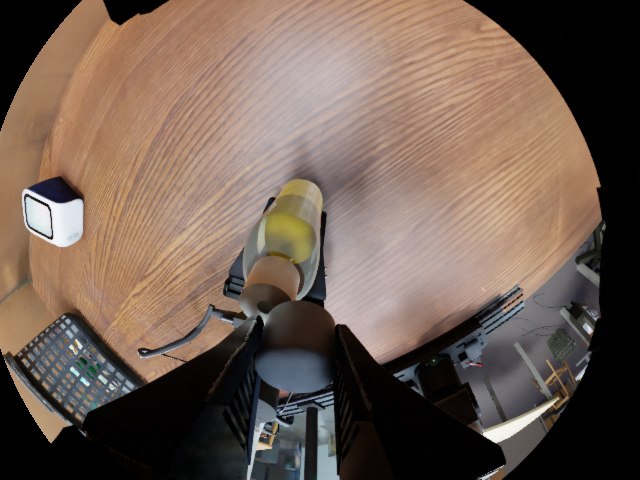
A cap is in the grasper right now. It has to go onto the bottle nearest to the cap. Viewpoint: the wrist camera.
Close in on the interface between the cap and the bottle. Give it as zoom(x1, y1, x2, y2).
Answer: zoom(190, 200, 420, 430)
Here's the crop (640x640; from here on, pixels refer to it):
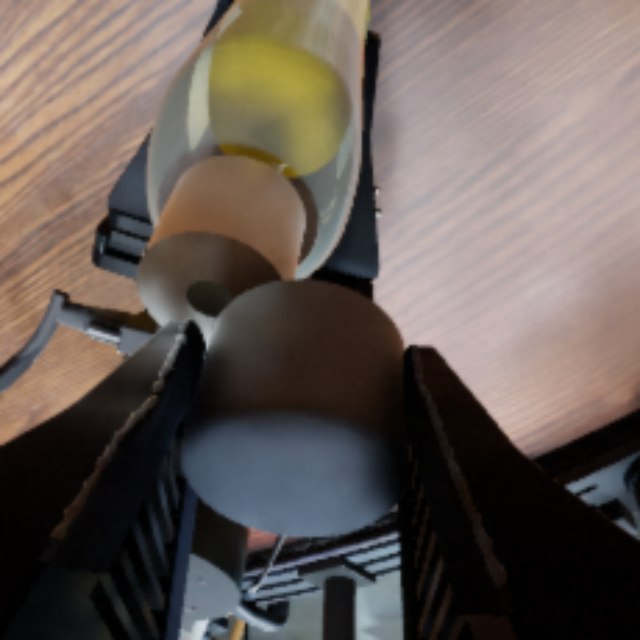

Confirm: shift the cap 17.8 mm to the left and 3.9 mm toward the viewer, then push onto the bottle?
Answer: No. Swing the cap's tail end 3.9° away from the viewer, pivoting on its leading end. Then make that move, and push it straight on.
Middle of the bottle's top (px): (209, 299)
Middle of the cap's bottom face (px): (307, 357)
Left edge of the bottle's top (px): (134, 279)
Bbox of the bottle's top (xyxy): [135, 234, 287, 354]
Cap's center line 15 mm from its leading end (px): (299, 423)
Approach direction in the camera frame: [0.02, -0.41, 0.91]
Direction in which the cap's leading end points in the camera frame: [0.01, -0.35, 0.94]
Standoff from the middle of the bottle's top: 4.4 mm
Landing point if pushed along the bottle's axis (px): (309, 339)
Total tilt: 3.9°
